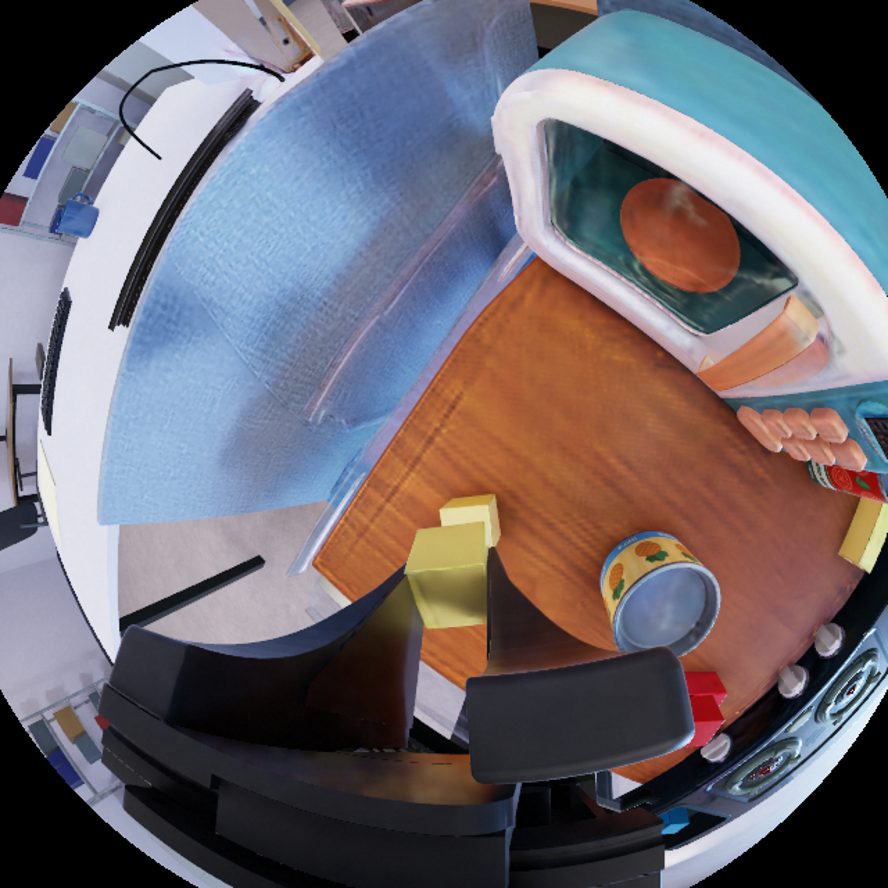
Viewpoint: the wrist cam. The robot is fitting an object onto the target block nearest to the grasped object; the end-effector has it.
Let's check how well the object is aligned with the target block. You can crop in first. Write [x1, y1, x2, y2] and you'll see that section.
[390, 430, 610, 650]
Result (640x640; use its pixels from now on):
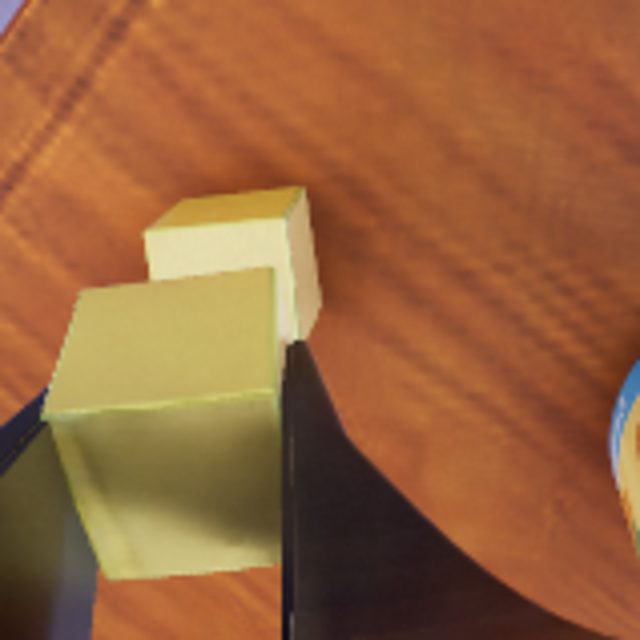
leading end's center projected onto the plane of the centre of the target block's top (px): [262, 260]

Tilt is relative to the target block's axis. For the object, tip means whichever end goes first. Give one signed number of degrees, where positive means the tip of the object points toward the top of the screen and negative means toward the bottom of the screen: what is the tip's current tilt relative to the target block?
14

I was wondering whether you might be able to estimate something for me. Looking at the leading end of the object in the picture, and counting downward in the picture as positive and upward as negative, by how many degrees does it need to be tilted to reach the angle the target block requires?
+14°

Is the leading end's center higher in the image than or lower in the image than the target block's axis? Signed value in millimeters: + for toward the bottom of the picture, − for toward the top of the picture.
-7.5
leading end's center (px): [197, 361]
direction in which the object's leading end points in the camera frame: [0.10, -0.32, 0.94]

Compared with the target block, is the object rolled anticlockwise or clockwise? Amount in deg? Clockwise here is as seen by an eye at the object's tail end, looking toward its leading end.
anticlockwise, 1°

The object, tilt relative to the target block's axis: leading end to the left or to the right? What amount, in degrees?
left, 10°

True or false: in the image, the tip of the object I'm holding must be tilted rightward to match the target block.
True
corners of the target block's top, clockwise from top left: [140, 230], [284, 216], [304, 354], [163, 363]
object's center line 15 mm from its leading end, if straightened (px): [171, 401]
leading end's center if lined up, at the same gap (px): [146, 400]
